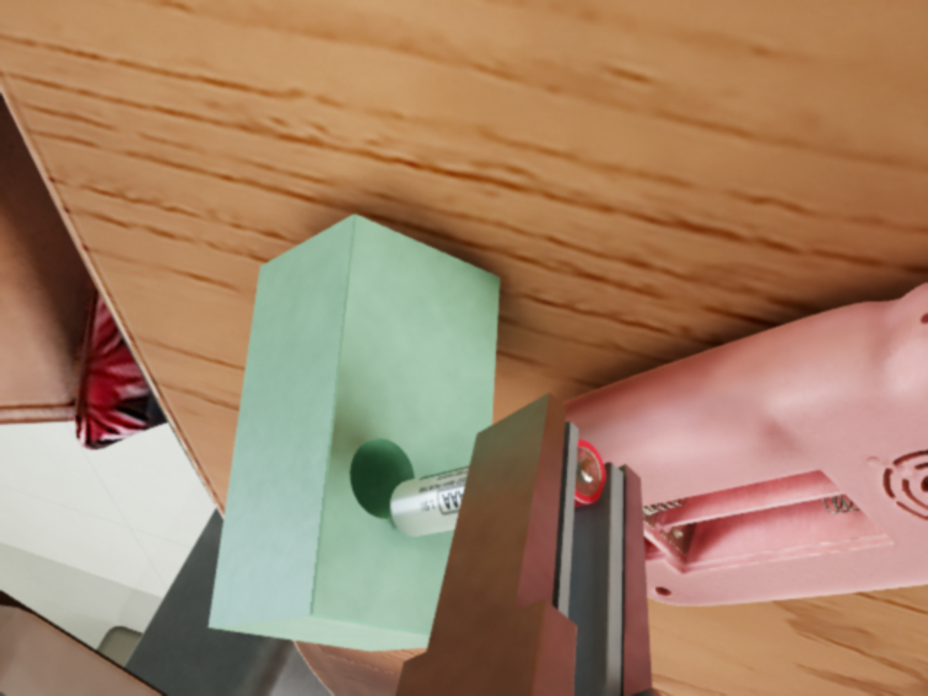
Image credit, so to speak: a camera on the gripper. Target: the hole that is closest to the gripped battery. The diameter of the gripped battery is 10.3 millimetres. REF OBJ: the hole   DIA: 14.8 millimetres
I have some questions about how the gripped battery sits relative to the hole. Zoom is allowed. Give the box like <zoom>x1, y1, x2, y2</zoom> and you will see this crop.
<zoom>280, 390, 550, 660</zoom>
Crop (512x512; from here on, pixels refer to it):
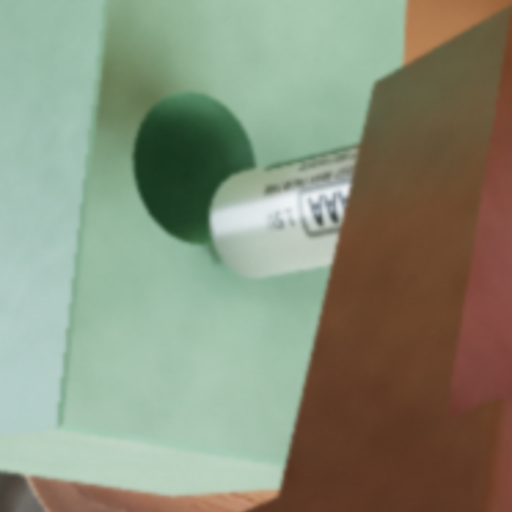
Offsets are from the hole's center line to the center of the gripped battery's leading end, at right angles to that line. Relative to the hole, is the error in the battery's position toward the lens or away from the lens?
Away from the lens
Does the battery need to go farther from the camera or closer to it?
Closer to the camera, by 4 mm.
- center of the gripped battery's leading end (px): [248, 225]
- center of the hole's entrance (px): [196, 167]
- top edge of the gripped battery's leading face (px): [237, 172]
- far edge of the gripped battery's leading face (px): [288, 215]
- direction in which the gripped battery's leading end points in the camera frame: [-0.66, 0.24, 0.71]
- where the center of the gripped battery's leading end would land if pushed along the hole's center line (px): [240, 226]
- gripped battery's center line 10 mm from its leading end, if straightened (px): [315, 210]
